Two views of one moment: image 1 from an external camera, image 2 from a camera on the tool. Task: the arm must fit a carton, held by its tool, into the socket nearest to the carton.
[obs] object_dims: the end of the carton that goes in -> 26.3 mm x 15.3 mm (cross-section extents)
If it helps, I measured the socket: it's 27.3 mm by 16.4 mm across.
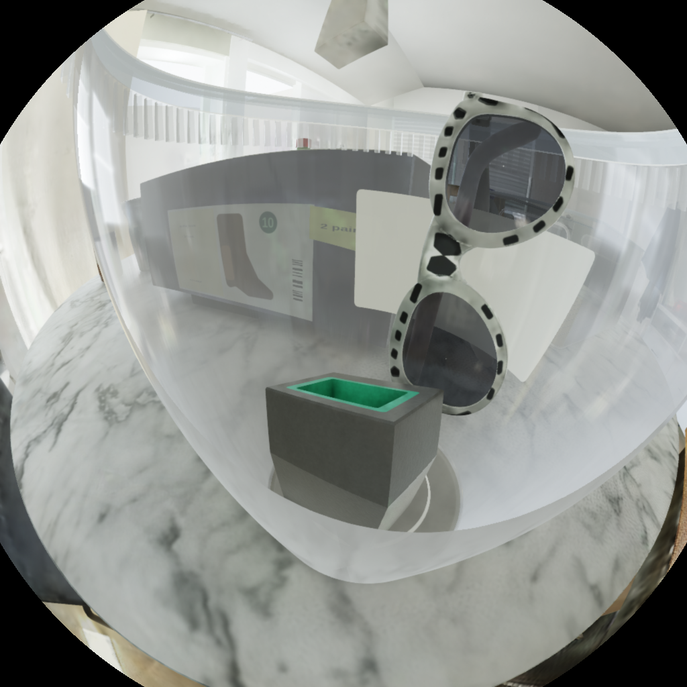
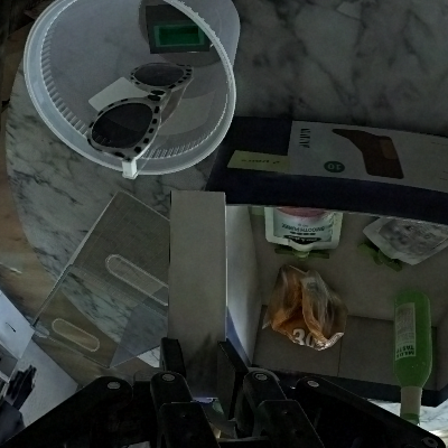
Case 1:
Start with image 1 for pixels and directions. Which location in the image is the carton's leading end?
(350, 46)
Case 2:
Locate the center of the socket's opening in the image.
(351, 390)
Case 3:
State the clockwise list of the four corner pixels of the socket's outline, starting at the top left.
(295, 388), (332, 378), (409, 392), (377, 408)
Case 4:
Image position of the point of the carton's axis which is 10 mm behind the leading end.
(351, 36)
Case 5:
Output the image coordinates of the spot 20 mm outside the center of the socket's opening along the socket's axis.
(351, 317)
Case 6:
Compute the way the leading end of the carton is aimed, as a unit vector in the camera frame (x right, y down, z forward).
[-0.09, 0.99, 0.08]
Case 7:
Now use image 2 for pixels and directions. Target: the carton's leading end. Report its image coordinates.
(196, 196)
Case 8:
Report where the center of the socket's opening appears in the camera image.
(179, 35)
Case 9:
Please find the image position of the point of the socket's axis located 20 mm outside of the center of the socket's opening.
(181, 53)
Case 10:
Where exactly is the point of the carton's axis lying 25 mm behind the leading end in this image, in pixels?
(197, 244)
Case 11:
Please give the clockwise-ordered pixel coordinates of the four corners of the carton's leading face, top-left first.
(170, 189), (225, 191), (220, 203), (169, 201)
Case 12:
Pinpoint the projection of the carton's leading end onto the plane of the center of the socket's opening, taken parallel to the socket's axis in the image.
(179, 34)
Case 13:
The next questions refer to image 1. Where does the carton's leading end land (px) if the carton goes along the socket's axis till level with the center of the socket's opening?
(349, 391)
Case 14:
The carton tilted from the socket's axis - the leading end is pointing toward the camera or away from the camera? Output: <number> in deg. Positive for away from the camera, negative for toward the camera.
-1
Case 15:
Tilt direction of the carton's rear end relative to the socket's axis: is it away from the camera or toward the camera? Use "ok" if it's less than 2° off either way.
ok
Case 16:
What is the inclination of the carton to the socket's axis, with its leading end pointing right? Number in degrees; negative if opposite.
-5
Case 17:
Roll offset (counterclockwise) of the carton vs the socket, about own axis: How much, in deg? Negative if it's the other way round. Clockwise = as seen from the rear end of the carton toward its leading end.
-3
